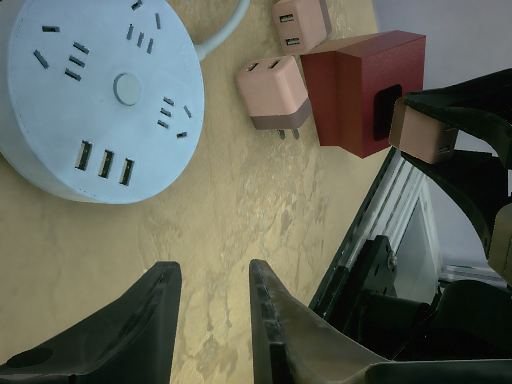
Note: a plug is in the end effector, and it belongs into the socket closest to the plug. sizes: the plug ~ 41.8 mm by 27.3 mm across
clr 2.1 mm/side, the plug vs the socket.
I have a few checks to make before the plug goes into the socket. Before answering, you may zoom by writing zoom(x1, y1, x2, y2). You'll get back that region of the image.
zoom(340, 50, 470, 180)
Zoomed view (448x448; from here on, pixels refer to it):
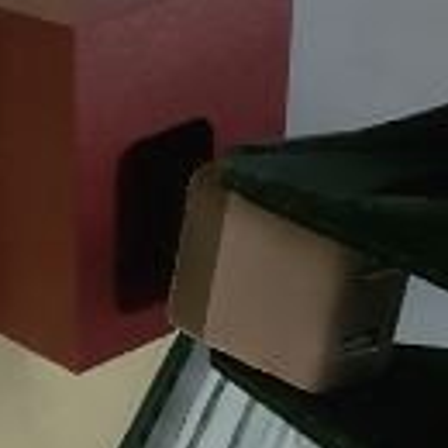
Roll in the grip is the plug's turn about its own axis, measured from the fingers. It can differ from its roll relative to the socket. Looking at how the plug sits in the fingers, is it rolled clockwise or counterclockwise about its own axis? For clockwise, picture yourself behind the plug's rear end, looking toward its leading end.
Clockwise
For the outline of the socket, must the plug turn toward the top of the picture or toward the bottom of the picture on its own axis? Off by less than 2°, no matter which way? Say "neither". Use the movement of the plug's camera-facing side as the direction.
Down
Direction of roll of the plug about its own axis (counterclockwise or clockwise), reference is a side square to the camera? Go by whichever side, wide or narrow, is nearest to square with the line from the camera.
Counterclockwise
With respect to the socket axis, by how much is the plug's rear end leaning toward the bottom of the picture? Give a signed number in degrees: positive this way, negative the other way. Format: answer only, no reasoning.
1
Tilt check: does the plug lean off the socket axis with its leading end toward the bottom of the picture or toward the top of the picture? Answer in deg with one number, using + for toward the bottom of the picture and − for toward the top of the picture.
-1
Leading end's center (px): (167, 218)
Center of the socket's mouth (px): (164, 218)
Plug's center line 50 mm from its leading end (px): (327, 286)
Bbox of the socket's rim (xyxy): [115, 110, 214, 322]
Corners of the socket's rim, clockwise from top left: (115, 149), (214, 110), (208, 281), (115, 322)
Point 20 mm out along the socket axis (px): (224, 241)
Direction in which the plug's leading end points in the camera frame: [-0.49, -0.44, 0.76]
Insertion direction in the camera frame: [-0.49, -0.41, 0.77]
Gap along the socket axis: 1.1 mm
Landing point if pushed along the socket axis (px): (164, 216)
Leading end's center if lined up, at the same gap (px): (167, 219)
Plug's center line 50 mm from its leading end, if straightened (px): (329, 280)
